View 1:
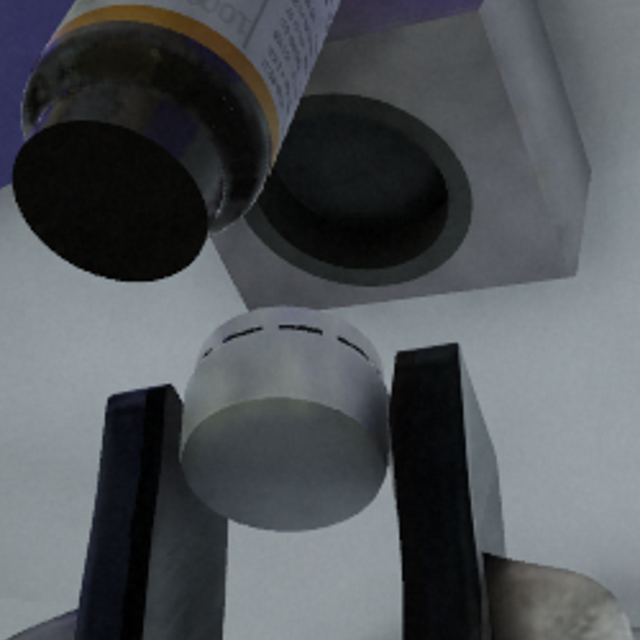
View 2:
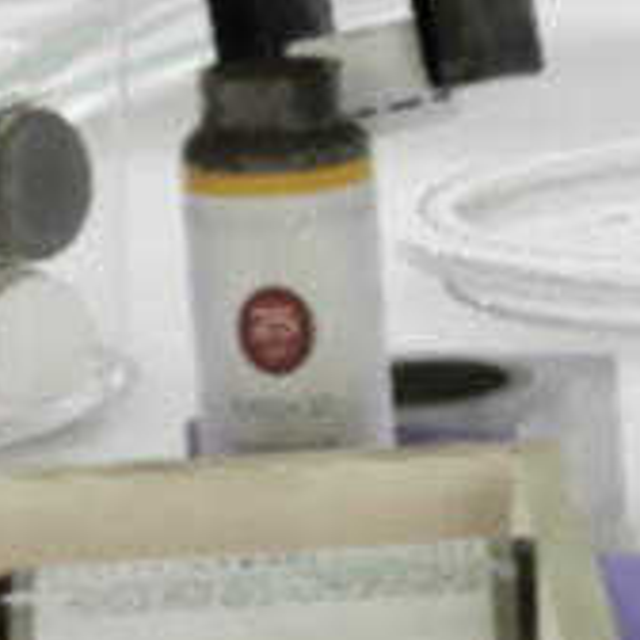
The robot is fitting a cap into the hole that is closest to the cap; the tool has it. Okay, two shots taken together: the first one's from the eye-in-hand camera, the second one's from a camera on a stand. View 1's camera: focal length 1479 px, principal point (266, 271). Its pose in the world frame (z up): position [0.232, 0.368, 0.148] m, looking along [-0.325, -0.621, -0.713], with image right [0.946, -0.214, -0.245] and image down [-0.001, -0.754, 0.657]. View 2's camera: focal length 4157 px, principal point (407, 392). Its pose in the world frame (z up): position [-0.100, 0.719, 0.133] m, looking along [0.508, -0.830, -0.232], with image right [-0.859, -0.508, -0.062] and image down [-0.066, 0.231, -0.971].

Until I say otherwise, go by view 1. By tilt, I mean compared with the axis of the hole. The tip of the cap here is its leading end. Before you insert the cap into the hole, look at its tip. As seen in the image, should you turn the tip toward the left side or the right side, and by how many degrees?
The right side, 10 degrees
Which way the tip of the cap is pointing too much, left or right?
It points too much to the left.
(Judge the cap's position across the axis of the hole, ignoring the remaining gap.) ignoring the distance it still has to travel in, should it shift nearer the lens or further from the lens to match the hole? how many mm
further from the lens, 2.6 mm
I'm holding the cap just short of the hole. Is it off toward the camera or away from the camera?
It's off toward the camera.
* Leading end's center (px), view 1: (289, 374)
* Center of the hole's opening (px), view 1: (350, 195)
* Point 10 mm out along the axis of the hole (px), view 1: (333, 245)
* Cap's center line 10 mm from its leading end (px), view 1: (284, 443)
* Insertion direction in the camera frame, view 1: [0.24, -0.66, 0.71]
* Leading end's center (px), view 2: (385, 130)
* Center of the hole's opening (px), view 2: (417, 382)
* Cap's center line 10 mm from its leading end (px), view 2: (369, 56)
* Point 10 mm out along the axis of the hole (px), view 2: (412, 309)
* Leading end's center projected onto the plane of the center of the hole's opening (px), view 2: (402, 386)
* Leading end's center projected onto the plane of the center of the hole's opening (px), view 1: (353, 179)
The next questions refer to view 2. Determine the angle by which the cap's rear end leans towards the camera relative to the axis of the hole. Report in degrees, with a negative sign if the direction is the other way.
-7
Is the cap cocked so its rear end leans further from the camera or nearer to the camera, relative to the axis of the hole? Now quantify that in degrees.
7 degrees further
